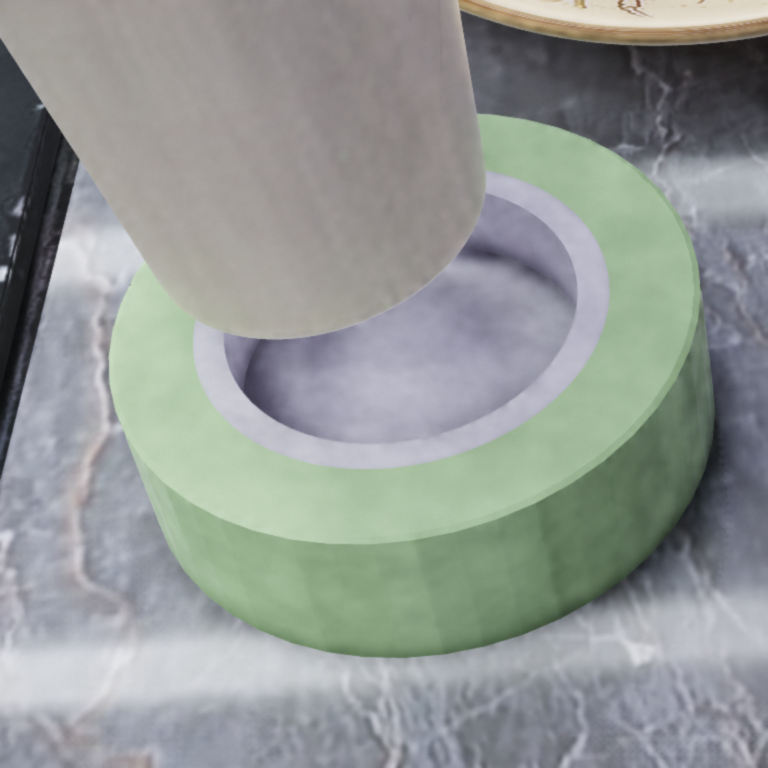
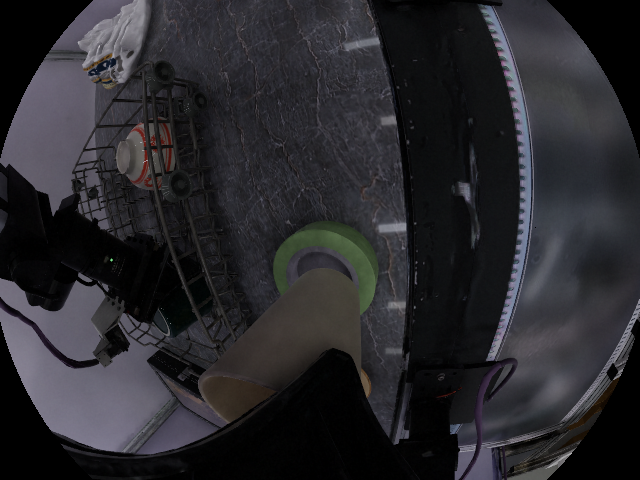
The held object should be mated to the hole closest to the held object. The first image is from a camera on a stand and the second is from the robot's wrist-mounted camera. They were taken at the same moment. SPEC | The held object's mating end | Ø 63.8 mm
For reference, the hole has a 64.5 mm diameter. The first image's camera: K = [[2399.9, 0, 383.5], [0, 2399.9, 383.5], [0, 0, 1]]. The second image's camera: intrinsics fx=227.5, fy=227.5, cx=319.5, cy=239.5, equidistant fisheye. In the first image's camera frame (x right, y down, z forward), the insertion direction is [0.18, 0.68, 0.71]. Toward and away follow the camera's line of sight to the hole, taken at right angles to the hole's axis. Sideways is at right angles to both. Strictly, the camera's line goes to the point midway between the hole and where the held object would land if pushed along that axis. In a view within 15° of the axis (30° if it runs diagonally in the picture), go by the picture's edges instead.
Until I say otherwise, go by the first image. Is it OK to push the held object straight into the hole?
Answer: No. Tilt the held object's rear end 5° right, pivoting on its leading end. Move the held object 9.3 mm right and 7.6 mm towards the camera. Then slide it straight in.
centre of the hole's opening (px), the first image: x=399, y=308
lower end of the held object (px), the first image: x=322, y=222
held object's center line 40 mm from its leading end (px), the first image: x=255, y=47
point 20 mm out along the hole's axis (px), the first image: x=378, y=228
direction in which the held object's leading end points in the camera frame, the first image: [0.26, 0.67, 0.69]
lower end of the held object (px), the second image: x=326, y=296
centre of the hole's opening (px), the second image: x=320, y=281
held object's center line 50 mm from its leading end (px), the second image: x=312, y=332
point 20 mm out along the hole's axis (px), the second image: x=313, y=292
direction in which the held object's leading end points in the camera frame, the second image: [0.23, -0.33, 0.91]
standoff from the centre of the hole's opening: 18.0 mm
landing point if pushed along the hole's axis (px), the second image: x=331, y=286
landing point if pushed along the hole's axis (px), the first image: x=341, y=293
